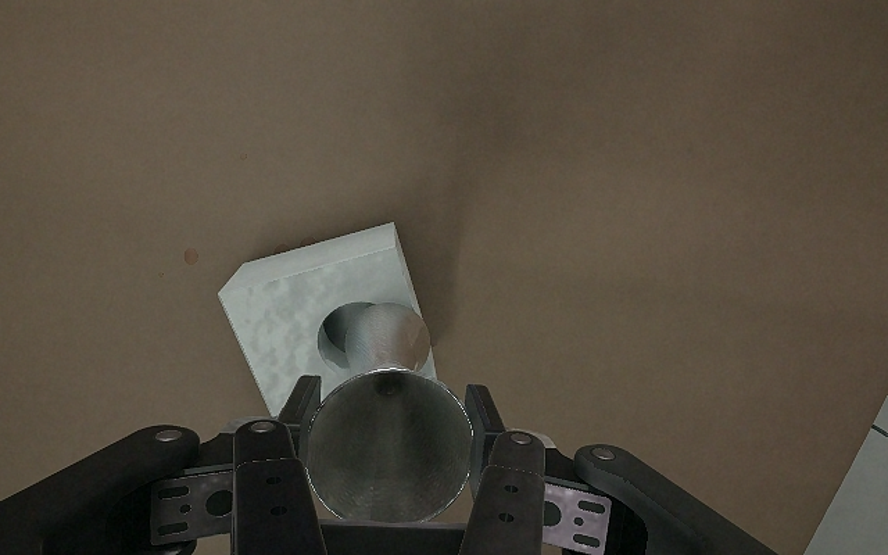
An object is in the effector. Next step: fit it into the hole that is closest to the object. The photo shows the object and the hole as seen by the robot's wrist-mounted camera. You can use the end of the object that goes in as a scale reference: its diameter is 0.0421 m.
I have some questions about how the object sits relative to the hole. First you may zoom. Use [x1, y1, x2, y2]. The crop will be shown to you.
[180, 85, 650, 555]
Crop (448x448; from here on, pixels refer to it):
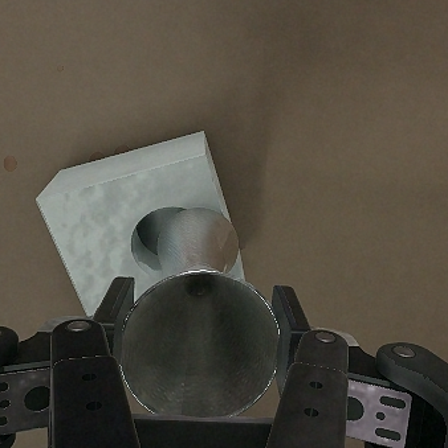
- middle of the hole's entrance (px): [172, 245]
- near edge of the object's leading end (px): [200, 207]
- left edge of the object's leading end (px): [157, 245]
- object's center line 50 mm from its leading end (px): [199, 277]
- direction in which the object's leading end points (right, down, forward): [-0.11, -0.13, 0.98]
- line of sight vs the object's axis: 15°
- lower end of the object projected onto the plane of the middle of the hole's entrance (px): [198, 243]
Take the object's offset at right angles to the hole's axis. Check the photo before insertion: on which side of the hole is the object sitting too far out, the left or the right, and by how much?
The right, 13.3 mm
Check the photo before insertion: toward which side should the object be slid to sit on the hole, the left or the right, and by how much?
The left, 13.3 mm
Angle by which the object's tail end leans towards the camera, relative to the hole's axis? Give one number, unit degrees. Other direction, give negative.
12
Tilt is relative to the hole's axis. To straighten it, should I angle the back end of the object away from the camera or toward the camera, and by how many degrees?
Away from the camera, 12 degrees
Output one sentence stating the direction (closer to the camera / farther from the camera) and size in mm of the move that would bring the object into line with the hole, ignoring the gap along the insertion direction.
Move it 1.5 mm farther from the camera.
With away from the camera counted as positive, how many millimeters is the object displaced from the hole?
-1.5 mm
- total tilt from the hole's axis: 12°
